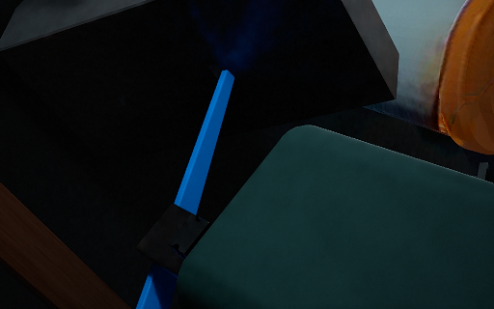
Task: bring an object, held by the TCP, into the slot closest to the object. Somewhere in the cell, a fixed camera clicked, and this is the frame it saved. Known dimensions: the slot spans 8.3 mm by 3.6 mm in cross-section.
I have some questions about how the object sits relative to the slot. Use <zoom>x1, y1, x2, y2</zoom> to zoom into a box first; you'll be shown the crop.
<zoom>180, 30, 300, 150</zoom>
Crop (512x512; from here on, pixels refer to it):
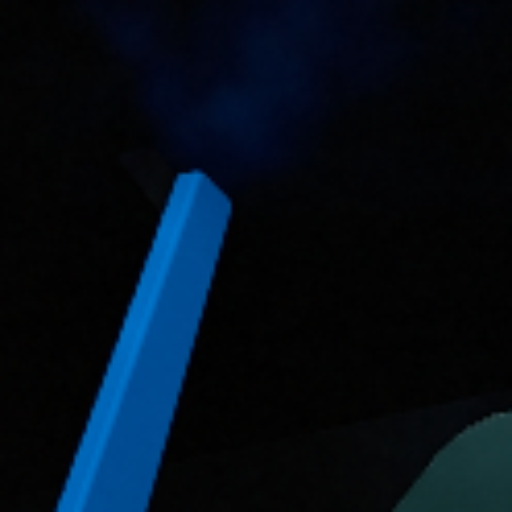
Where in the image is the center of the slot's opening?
(158, 182)
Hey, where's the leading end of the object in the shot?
(207, 184)
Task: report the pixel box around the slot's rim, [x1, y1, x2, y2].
[116, 144, 199, 219]
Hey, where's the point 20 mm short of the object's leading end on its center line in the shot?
(148, 368)
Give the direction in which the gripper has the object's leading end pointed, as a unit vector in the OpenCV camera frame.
[0.23, -0.80, 0.55]
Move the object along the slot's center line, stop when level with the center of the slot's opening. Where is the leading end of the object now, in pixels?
(210, 171)
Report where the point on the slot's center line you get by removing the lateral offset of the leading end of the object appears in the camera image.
(155, 195)
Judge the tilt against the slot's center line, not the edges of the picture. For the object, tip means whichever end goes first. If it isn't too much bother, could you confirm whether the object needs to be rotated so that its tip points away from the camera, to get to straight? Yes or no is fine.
Yes
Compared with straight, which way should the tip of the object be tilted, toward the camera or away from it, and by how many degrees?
Away from the camera, 4°
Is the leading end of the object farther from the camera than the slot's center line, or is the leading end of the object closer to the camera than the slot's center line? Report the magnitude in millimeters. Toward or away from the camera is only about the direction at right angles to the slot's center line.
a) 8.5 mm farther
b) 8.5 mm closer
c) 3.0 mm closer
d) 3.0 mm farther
c
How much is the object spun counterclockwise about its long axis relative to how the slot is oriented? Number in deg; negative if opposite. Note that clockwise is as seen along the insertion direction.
-3
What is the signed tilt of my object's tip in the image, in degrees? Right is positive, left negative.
3°
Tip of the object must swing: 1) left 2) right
1
